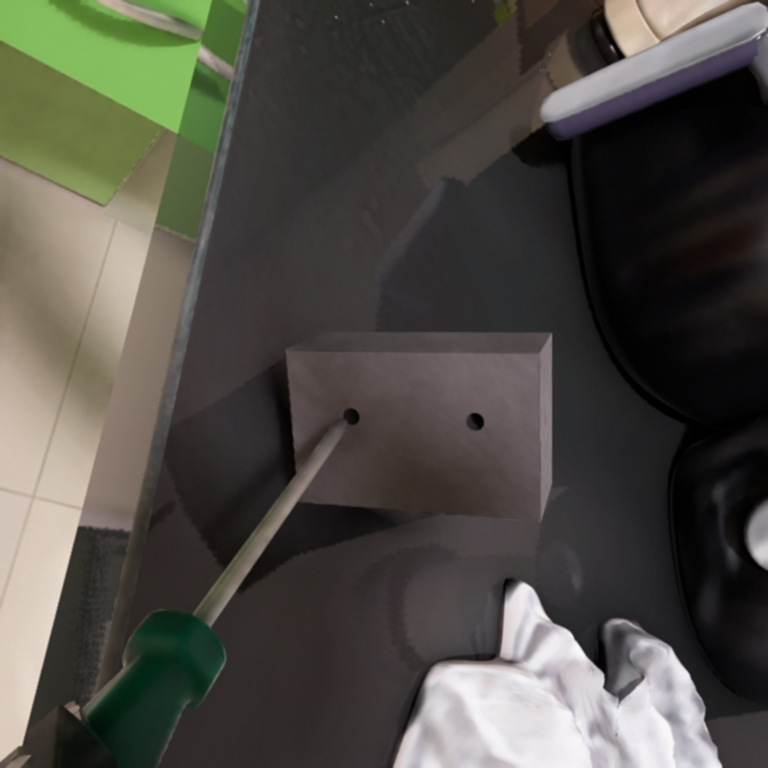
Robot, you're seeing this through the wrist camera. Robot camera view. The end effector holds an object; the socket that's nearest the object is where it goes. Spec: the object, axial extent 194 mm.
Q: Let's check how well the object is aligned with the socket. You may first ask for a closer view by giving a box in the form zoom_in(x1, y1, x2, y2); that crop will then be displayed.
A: zoom_in(290, 360, 390, 460)
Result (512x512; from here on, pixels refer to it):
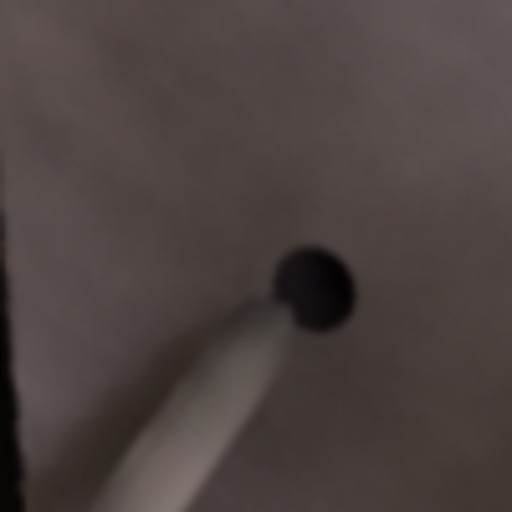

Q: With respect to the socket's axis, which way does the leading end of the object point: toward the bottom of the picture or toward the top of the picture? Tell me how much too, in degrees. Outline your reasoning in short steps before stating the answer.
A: Leading end at (273, 318)
20 mm back along its center line: (162, 475)
If it were straight, that would be at (144, 419)
The difference has a component of 56.3 px toward the bottom of the picture
At about 16.59 px/mm, that's 56.3 / 16.59 = 3.4 mm
Its tail end leans asin(3.4 / 20) = 10° that way, so its leading end points toward the top of the picture
Final answer: 10 degrees up

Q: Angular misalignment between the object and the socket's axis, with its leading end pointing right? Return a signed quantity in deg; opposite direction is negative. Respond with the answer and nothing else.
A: -3

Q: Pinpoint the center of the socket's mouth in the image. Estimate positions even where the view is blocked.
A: (314, 289)

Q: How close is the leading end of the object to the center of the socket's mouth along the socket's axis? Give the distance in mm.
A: 6.8 mm
